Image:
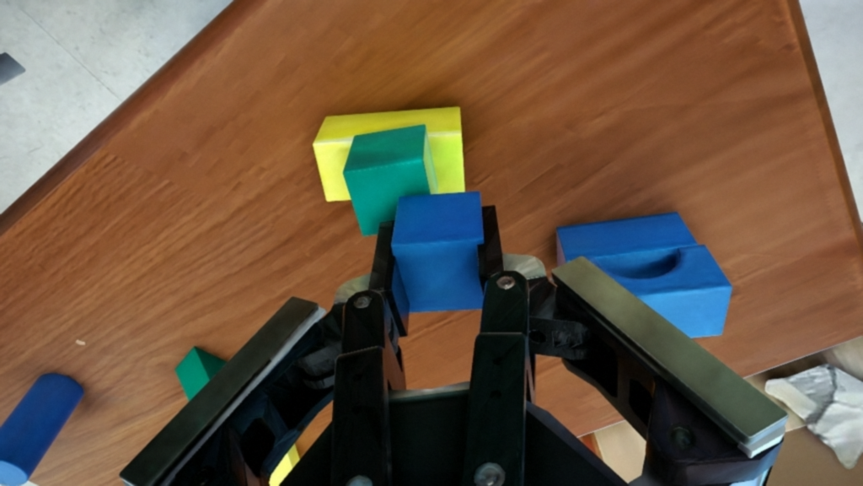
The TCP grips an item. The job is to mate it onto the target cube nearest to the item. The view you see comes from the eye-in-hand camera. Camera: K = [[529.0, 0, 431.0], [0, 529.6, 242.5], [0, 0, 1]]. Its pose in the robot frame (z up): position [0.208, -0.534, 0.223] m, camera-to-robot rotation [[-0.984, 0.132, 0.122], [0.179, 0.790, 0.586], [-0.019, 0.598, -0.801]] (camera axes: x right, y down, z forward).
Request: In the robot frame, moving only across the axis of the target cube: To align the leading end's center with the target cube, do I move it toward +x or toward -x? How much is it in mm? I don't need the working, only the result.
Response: +x, 16.8 mm

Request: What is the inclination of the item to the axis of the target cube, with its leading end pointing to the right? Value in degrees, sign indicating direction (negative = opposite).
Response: 0.6

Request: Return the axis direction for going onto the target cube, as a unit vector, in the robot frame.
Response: [0.00, 0.00, -1.00]

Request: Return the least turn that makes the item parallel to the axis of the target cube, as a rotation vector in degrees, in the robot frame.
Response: [0, -1, 0]

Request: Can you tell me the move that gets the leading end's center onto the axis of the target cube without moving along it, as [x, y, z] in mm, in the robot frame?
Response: [16.8, -12.8, 0.0]

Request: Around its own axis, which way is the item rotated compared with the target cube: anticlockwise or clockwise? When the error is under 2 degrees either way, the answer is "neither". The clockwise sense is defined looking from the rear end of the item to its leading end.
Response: clockwise

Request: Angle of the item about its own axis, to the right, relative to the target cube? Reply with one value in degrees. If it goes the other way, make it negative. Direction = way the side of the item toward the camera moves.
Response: 4.6

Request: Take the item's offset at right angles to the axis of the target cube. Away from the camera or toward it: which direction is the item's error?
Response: Away from the camera.

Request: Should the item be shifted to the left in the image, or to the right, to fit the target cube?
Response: It should be shifted to the left.

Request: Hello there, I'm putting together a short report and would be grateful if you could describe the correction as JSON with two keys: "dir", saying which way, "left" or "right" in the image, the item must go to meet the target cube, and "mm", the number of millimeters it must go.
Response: {"dir": "left", "mm": 19.5}

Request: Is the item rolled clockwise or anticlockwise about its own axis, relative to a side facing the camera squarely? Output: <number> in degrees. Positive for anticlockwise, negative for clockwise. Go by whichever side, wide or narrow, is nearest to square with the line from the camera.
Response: 6.1

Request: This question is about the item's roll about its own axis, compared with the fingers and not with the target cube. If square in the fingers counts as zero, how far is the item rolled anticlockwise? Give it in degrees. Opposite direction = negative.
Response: -5.7
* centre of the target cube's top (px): (391, 200)
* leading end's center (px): (442, 227)
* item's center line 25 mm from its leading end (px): (441, 271)
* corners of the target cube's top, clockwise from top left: (341, 172), (423, 159), (437, 227), (362, 237)
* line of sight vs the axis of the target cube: 32.6 degrees
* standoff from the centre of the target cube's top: 3.0 mm
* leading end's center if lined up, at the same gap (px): (390, 205)
